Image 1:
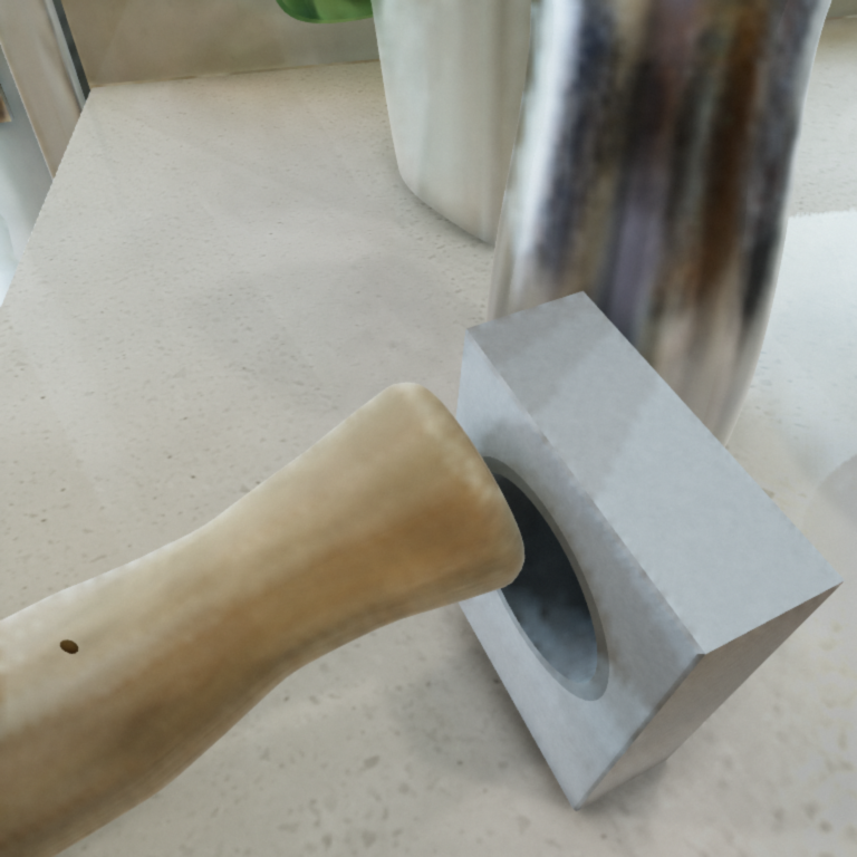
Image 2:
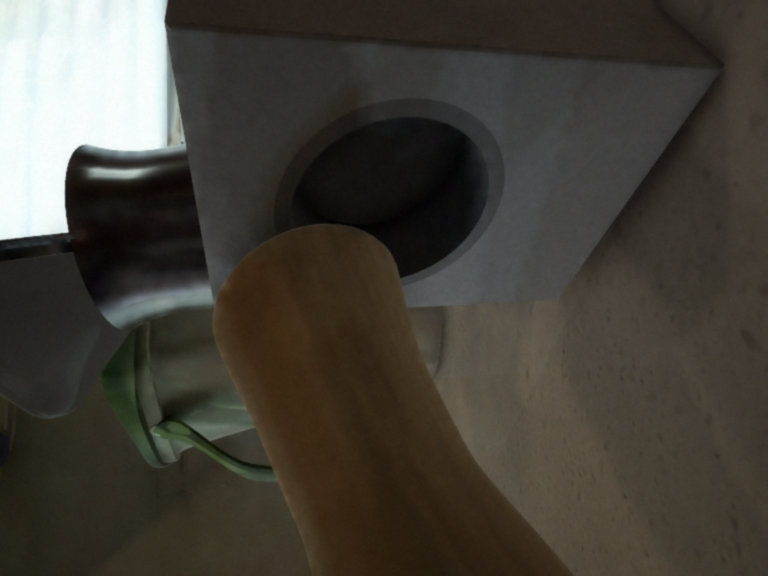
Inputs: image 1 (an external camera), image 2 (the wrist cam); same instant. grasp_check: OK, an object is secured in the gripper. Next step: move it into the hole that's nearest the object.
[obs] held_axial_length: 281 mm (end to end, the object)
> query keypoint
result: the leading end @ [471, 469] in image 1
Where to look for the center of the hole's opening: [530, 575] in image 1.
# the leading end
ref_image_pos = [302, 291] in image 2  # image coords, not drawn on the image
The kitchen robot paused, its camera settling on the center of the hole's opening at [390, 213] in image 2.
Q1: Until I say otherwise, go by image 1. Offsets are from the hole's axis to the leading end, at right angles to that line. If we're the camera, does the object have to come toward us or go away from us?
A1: away from us

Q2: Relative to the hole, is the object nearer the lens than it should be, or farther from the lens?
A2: Nearer

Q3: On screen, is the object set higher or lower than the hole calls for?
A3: higher

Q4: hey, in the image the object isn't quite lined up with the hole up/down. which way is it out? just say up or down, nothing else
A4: up

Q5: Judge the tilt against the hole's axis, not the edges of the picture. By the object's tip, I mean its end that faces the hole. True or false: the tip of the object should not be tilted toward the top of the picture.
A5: True

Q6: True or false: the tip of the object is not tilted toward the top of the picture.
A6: False

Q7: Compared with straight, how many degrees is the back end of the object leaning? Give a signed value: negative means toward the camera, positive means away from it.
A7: +11°

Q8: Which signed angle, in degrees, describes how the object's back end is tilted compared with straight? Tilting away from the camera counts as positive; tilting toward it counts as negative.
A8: +11°

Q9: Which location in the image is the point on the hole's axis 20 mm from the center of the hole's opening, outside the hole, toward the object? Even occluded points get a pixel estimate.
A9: [444, 614]

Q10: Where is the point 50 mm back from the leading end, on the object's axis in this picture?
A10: [247, 602]

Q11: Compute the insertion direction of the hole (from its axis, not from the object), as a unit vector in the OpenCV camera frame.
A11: [0.90, -0.32, 0.31]

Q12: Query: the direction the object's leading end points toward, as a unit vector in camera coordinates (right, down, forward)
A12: [0.86, -0.50, 0.15]

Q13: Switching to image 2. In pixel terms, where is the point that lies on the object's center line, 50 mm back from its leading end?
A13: [395, 507]

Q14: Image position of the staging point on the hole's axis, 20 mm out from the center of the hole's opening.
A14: [410, 287]

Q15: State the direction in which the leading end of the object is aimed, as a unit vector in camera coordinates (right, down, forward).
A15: [-0.40, -0.72, 0.56]

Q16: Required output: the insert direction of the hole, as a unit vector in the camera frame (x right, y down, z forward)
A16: [-0.18, -0.79, 0.59]

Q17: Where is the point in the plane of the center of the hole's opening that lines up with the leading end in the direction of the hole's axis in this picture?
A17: [300, 271]

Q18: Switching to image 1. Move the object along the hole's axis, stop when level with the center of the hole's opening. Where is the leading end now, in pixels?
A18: [497, 459]

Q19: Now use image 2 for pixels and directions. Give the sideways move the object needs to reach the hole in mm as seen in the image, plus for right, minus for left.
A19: +22 mm

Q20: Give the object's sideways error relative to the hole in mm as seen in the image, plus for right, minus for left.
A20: -22 mm
